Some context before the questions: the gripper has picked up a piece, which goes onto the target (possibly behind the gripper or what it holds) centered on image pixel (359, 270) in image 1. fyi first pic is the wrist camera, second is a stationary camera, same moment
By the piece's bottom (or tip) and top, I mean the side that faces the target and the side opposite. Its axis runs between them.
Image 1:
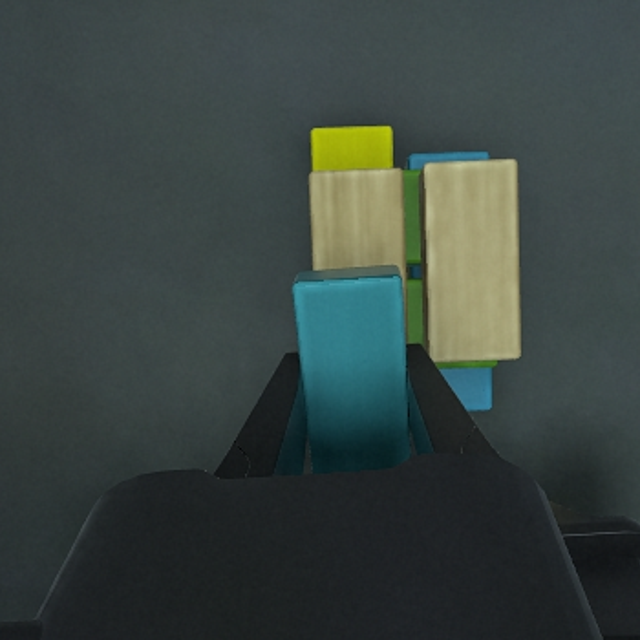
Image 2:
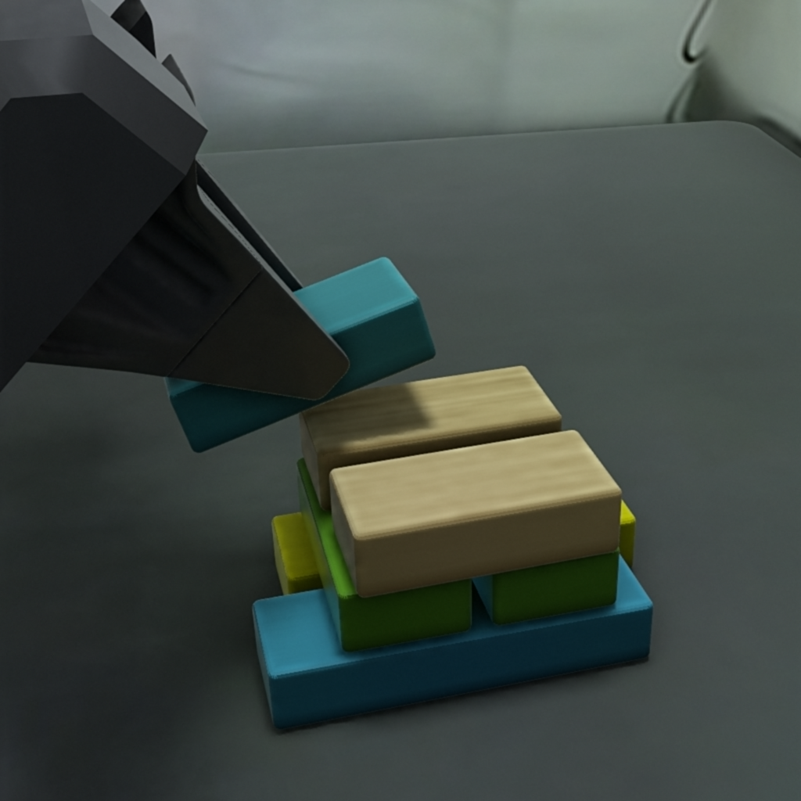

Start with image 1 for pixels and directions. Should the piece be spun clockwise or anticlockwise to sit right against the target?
clockwise
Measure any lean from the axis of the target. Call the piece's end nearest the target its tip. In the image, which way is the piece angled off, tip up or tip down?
Tip up
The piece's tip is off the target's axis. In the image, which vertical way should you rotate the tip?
Down
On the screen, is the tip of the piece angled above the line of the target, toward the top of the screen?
Yes
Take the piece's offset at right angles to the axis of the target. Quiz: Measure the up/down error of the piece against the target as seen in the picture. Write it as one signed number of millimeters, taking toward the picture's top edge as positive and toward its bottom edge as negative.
-27.0 mm
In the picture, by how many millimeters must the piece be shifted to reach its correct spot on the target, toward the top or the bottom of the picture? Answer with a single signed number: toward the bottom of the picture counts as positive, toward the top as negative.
-27.0 mm
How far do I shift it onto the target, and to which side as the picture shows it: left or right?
1.1 mm to the right
